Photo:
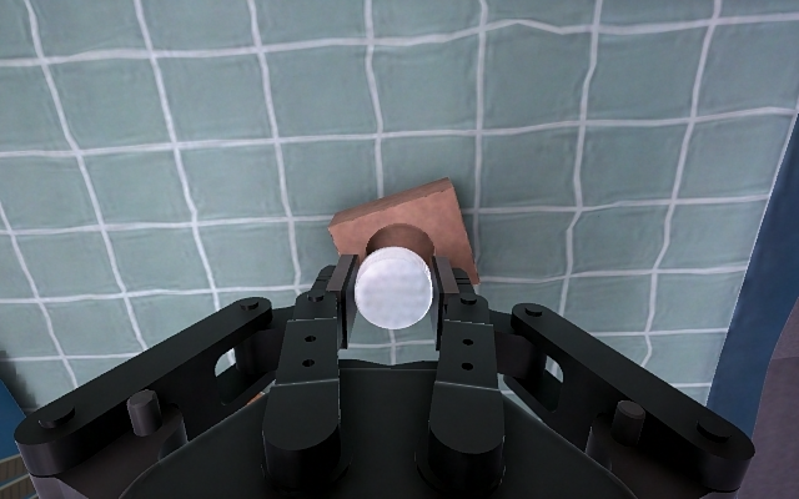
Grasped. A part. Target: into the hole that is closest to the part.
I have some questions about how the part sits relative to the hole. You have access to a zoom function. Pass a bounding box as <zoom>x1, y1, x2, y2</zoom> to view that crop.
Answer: <zoom>320, 190, 460, 330</zoom>
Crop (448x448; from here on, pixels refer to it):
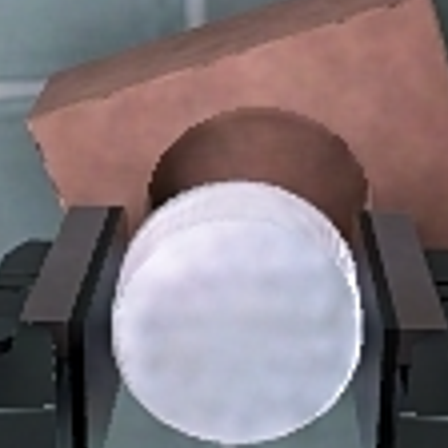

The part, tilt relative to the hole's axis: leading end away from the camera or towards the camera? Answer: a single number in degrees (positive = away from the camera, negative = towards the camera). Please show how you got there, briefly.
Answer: If it were straight, the part would be seen about 26° from end-on
It's seen about 24° from end-on
Its rear end leans 26 - 24 = 2° towards the camera, so its leading end points away from the camera
Answer: 2

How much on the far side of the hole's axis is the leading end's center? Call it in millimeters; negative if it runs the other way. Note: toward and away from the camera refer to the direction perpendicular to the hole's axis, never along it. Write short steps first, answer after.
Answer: Leading end at [237, 290], hole at [258, 214]
Gap along the axis ≈ 21.0 mm
Pushed straight in, it lands at [239, 226]
Its miss has a component of 12.2 px away from the camera
Scale that way ≈ 6.34 px/mm
Offset = 12.2 / 6.34 = 1.9 mm
Answer: 1.9

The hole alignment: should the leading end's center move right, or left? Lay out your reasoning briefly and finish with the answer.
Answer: Leading end at [237, 290], hole at [258, 214]
Gap along the axis ≈ 21.0 mm
Pushed straight in, it lands at [239, 226]
Its miss has a component of 19.1 px left
Scale that way ≈ 6.95 px/mm
Offset = 19.1 / 6.95 = 2.7 mm
Answer: right
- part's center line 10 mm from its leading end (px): [236, 324]
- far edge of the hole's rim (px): [257, 314]
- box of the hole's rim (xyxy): [145, 107, 371, 313]
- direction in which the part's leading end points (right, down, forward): [0.00, -0.34, 0.94]
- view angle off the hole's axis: 23°
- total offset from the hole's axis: 3.4 mm
